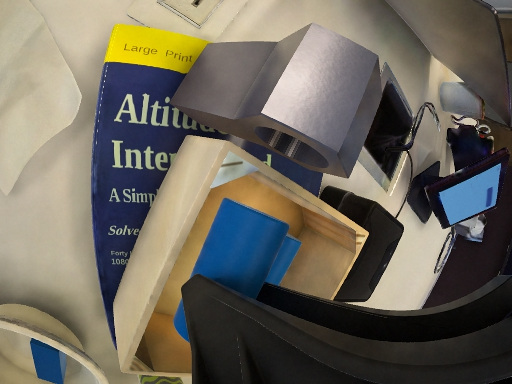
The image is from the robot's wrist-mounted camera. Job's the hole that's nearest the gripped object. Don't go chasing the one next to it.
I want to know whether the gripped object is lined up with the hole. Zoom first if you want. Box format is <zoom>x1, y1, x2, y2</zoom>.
<zoom>150, 70, 400, 320</zoom>
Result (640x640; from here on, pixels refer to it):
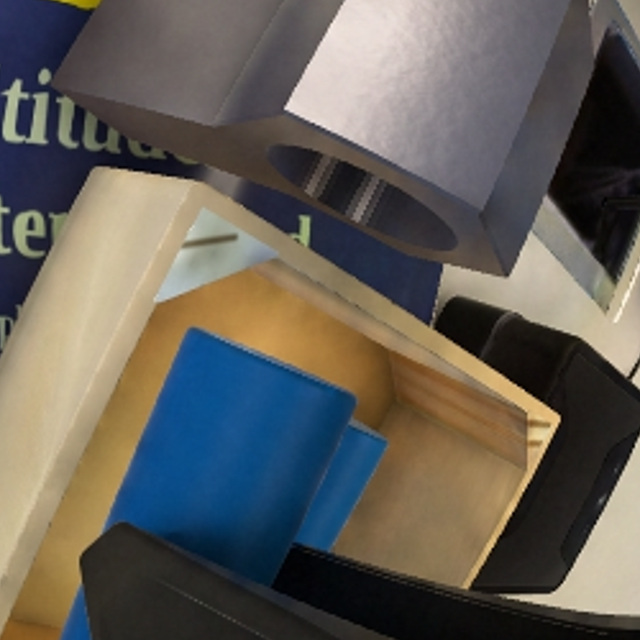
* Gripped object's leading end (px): (274, 360)
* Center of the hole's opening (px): (360, 200)
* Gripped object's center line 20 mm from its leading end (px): (225, 474)
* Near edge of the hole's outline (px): (373, 174)
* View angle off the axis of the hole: 77°
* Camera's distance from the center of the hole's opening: 9.8 cm
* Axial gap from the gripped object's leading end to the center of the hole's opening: 28.3 mm
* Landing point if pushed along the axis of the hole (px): (355, 201)
